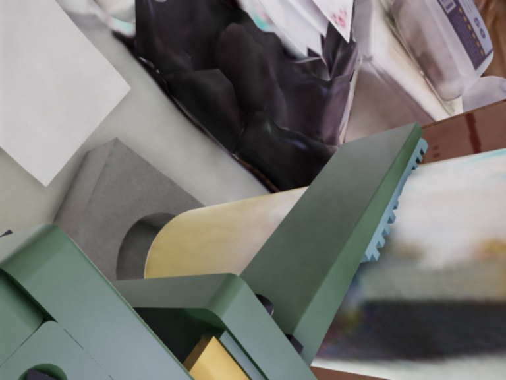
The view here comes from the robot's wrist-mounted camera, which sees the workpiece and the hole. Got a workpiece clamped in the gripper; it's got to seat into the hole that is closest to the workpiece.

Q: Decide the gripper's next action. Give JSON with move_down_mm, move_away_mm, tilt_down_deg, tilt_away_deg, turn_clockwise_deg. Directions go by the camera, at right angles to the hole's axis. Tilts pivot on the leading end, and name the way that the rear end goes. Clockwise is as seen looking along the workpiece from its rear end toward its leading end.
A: {"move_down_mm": -3.2, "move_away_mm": 5.5, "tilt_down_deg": -6, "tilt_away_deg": 9, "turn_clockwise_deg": 0}
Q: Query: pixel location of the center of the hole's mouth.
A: [169, 273]
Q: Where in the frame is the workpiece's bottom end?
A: [199, 275]
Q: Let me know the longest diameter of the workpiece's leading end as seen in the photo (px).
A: 130 px
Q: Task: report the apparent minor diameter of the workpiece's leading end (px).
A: 103 px
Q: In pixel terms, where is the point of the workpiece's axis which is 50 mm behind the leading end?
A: [283, 275]
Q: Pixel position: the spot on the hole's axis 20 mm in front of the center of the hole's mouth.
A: [198, 268]
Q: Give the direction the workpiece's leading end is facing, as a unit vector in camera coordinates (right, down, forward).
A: [-0.69, 0.13, 0.72]
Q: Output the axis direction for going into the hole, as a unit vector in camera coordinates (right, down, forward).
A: [-0.78, 0.23, 0.58]
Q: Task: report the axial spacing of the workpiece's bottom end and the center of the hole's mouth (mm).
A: 24.8 mm
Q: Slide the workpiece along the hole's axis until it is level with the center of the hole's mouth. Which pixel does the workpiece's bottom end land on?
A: [161, 281]
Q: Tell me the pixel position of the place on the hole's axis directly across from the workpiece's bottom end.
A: [206, 266]
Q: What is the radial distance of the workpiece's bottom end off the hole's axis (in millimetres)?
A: 6.3 mm
